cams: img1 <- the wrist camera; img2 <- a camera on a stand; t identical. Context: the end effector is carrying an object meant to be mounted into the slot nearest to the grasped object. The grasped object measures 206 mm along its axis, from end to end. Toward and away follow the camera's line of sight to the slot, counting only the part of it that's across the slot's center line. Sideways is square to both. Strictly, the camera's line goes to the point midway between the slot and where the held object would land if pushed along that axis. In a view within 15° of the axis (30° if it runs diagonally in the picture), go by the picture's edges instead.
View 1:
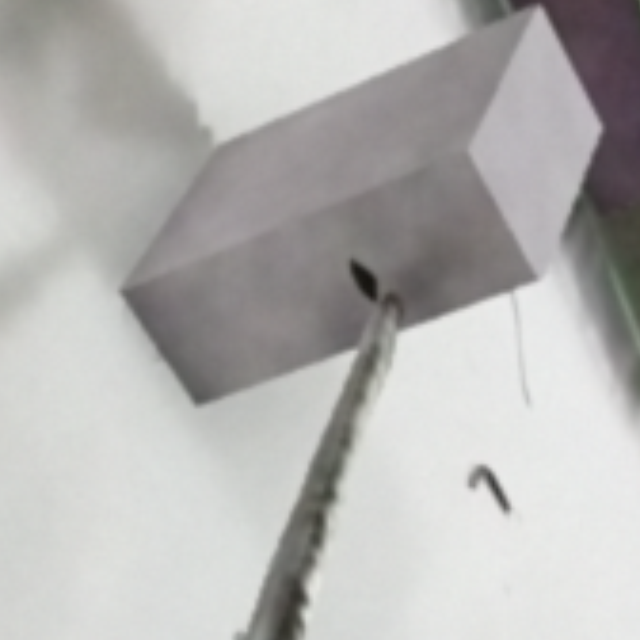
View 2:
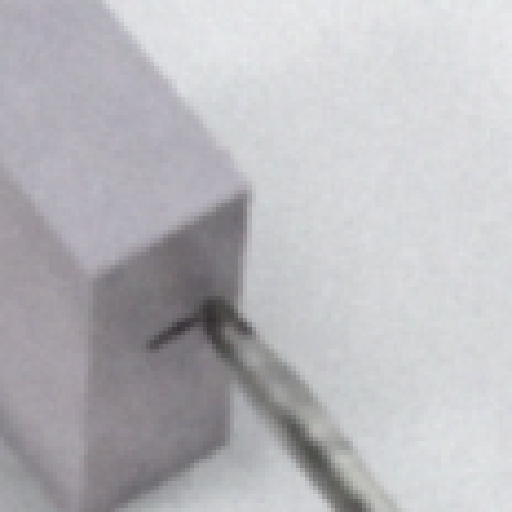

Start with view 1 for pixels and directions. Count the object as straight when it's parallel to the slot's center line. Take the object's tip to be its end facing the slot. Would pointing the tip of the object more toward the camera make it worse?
No
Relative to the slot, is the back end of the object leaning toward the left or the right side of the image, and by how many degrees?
Toward the right side, 2 degrees
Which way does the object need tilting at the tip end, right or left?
Right
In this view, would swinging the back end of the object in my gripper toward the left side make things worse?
No
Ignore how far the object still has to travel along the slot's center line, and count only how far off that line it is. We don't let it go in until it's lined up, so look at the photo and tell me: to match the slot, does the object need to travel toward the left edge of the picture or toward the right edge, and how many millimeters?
Toward the left edge, 4.1 mm
